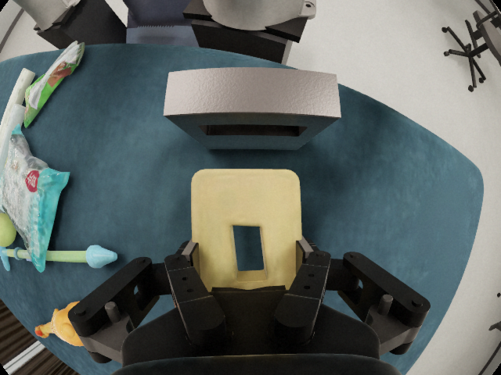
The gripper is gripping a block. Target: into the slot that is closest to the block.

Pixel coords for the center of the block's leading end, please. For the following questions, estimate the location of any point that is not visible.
[245, 172]
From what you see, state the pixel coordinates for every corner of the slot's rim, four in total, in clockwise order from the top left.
[197, 125], [308, 126], [298, 136], [206, 135]
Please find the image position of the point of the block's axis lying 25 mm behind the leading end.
[245, 207]
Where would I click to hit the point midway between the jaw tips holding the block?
[247, 247]
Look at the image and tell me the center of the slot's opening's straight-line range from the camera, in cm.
15.2 cm
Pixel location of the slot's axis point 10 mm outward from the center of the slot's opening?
[252, 144]
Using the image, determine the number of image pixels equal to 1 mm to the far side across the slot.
0.3
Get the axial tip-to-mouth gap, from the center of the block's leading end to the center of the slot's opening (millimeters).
30.0
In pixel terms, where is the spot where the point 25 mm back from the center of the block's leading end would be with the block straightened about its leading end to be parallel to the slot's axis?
[245, 207]
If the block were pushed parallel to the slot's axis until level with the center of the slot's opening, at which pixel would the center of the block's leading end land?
[246, 131]
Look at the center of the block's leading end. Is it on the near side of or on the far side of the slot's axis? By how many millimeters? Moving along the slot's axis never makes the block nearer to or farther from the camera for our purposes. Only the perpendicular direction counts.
Hard to tell from this view: somewhere between 6.0 mm to the near side and 6.0 mm to the far side. A closer look or another angle would help.
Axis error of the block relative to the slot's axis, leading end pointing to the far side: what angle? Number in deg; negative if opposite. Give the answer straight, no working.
7
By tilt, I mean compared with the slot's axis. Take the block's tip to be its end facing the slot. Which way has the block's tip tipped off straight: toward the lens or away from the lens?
Away from the lens, by 7°.
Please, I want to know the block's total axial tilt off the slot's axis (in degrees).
7
